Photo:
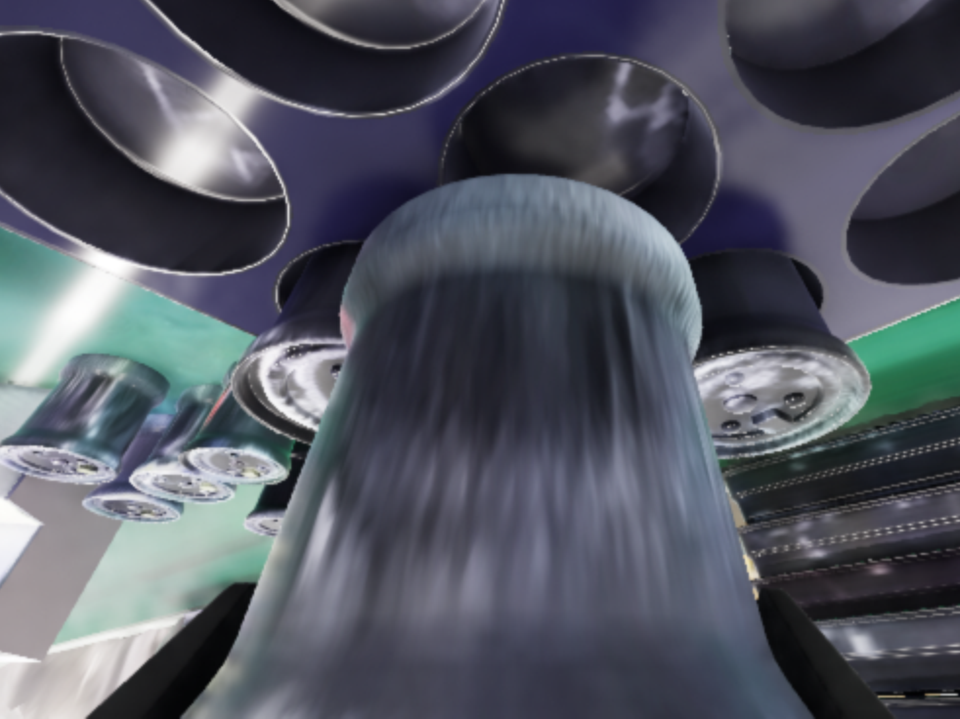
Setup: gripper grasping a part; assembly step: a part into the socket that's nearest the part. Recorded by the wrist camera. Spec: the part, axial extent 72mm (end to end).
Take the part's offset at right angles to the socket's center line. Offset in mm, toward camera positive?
-2.0 mm

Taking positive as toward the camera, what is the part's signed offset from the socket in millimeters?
-2.0 mm

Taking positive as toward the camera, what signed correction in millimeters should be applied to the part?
+2.0 mm

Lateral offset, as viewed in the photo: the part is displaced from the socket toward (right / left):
Left
